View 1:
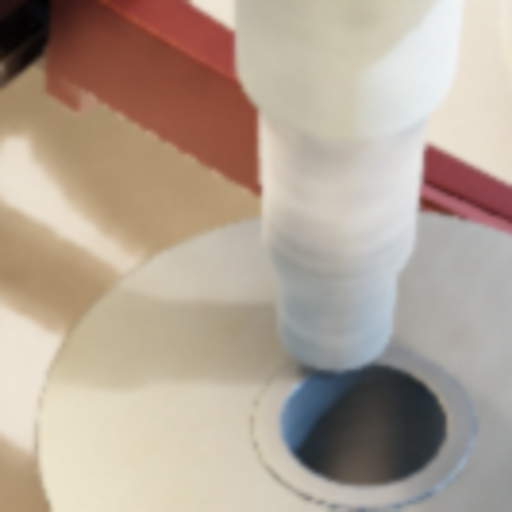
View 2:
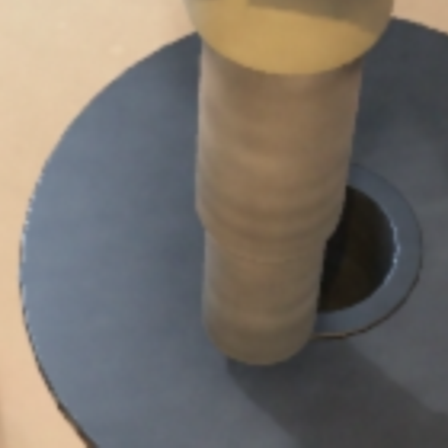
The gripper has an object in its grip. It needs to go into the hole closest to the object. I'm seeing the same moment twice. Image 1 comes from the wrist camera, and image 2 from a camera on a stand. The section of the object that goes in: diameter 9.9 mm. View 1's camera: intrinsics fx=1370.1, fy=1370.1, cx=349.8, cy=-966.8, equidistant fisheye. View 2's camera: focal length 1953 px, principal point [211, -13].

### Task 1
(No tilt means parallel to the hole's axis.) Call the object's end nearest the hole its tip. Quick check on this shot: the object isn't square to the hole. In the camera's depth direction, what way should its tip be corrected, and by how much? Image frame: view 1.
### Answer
Toward the camera, 5°
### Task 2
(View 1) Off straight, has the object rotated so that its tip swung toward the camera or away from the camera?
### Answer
Away from the camera
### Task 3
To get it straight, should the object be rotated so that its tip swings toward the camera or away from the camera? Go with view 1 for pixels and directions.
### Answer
Toward the camera
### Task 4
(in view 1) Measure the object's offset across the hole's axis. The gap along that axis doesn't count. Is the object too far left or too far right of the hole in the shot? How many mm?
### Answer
Left, 3.2 mm
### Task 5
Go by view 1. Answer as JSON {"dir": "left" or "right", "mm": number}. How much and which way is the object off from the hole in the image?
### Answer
{"dir": "left", "mm": 3.2}
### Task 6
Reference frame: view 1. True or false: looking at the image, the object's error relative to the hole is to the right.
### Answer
False
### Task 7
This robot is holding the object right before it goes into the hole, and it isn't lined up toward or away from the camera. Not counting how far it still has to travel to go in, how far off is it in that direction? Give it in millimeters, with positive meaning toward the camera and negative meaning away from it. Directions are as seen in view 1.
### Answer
-9.7 mm
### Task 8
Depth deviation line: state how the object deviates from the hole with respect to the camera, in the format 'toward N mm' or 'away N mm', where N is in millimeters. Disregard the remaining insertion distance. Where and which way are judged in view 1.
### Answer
away 9.7 mm
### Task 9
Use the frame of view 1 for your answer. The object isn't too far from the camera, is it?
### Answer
Yes, it is.
